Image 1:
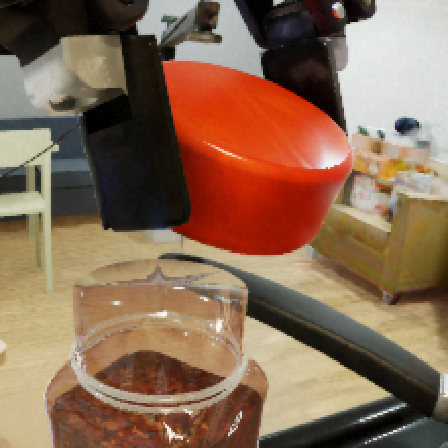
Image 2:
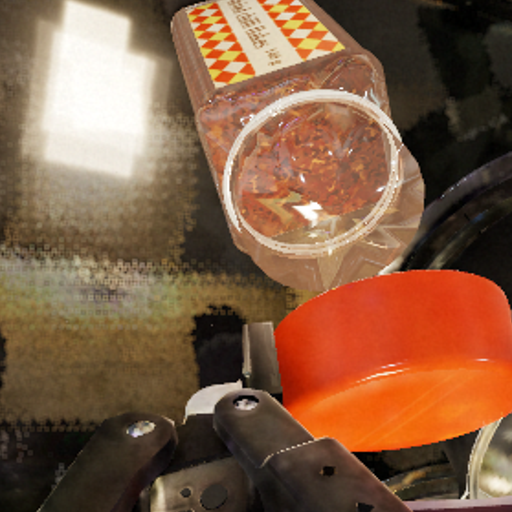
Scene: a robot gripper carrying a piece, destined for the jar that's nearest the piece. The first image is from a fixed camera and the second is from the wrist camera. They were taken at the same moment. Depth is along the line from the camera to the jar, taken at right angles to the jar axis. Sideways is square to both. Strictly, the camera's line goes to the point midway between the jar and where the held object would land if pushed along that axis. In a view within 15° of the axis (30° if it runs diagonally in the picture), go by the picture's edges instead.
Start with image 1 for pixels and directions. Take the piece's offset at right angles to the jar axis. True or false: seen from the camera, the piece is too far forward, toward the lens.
True

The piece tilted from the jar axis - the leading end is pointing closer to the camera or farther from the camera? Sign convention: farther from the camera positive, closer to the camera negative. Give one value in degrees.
20

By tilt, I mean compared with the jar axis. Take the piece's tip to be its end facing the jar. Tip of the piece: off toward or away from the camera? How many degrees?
Away, 20°

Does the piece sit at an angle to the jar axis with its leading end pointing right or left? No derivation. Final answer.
left
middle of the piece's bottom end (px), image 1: [219, 181]
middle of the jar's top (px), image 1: [161, 286]
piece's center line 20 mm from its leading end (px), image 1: [247, 113]
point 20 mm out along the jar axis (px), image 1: [164, 218]
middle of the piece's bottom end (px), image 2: [387, 329]
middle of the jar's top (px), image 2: [335, 215]
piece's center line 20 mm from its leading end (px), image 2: [404, 408]
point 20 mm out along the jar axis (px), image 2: [357, 255]
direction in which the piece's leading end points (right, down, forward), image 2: [-0.10, -0.84, 0.53]
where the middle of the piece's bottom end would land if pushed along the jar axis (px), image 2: [348, 257]
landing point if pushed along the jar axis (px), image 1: [208, 298]

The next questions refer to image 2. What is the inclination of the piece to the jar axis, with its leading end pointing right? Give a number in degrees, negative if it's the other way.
14
